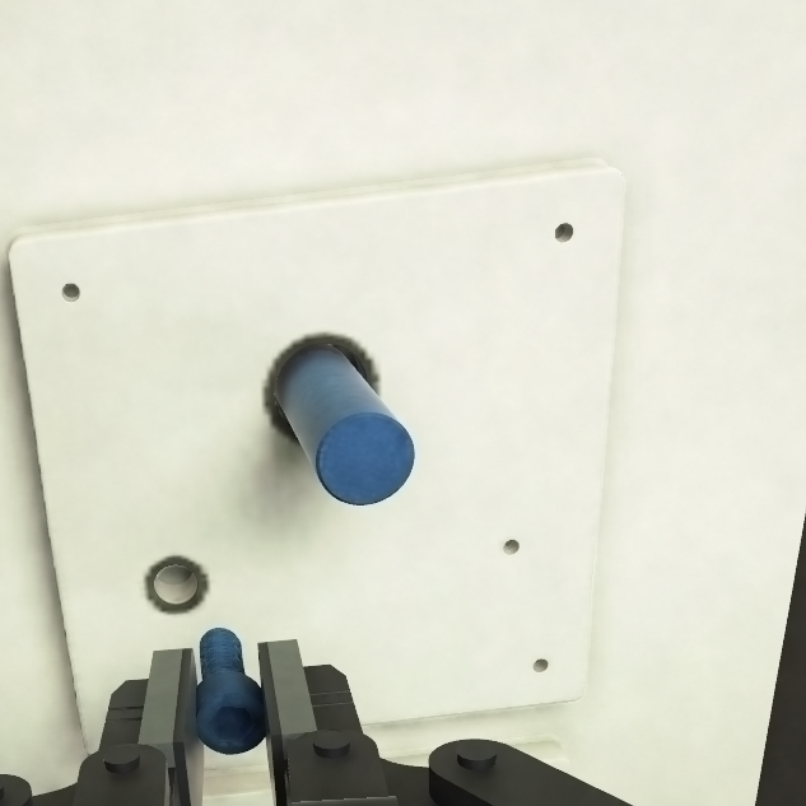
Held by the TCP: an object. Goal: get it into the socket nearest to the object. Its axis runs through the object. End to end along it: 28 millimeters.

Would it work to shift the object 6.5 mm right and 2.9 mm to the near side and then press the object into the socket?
Not yet. That move goes the wrong way. Shift the object 6.5 mm left and 2.9 mm to the near side. Then push it straight in.
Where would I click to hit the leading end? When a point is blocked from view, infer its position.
[220, 645]
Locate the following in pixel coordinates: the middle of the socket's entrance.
[175, 585]
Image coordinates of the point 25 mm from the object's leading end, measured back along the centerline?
[230, 715]
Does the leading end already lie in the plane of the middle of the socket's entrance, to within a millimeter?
No
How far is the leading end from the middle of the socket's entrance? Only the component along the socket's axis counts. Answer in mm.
23.2 mm
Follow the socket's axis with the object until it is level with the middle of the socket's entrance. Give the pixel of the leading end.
[209, 592]
